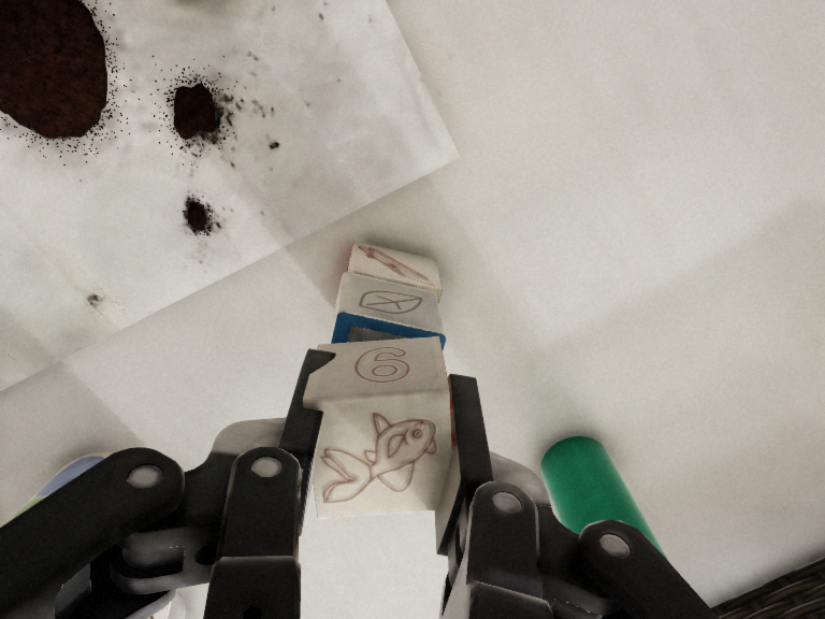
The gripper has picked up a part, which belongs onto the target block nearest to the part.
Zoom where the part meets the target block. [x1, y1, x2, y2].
[260, 260, 550, 550]
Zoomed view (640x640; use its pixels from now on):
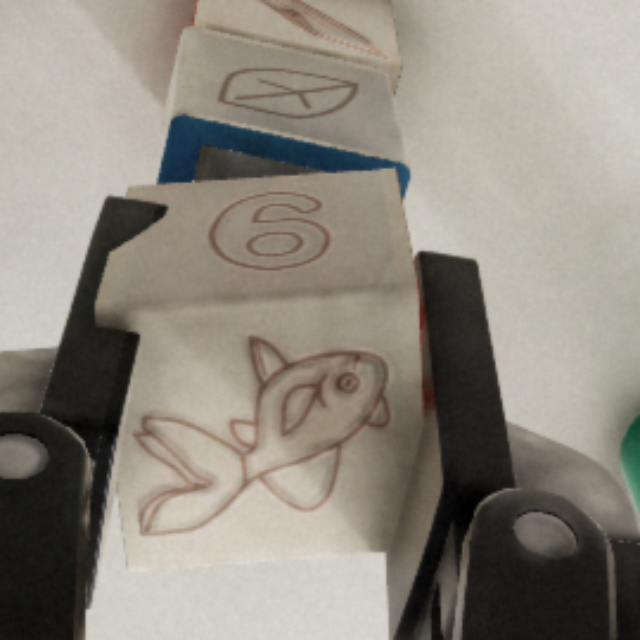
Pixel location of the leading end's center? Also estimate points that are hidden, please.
[272, 291]
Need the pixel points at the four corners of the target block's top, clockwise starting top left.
[171, 113], [416, 167], [353, 364], [123, 318]
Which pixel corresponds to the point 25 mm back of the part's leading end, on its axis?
[269, 409]
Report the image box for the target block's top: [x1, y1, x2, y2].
[123, 113, 416, 364]
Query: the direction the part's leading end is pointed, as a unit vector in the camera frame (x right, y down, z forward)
[-0.04, -0.33, 0.94]
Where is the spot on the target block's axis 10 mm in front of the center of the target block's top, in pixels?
[266, 288]
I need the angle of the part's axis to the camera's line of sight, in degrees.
27°
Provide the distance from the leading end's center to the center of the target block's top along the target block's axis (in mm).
10 mm
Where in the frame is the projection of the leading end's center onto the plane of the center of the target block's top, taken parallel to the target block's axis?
[272, 246]
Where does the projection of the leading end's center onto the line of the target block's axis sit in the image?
[266, 289]
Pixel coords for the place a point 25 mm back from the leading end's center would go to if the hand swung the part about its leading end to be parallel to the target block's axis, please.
[271, 428]
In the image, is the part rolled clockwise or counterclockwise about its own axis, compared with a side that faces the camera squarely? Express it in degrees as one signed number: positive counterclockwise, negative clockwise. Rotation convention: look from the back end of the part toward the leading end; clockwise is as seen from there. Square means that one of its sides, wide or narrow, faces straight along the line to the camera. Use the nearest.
5
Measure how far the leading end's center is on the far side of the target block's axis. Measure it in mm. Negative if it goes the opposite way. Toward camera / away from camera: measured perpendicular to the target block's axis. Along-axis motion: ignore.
0
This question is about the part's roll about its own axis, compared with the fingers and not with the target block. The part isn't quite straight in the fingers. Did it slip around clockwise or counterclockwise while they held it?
It slipped around counterclockwise, 15 degrees.
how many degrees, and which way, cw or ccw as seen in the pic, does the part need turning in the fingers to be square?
15° cw
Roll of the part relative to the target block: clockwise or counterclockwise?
counterclockwise
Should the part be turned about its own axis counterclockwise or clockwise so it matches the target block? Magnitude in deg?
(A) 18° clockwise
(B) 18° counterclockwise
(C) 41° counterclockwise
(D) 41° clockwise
A
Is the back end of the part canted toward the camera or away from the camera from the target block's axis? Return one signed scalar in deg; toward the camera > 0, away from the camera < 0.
5
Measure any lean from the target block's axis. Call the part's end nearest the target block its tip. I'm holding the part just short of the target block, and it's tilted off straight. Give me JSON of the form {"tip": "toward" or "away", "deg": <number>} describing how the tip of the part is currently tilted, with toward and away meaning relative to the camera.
{"tip": "away", "deg": 5}
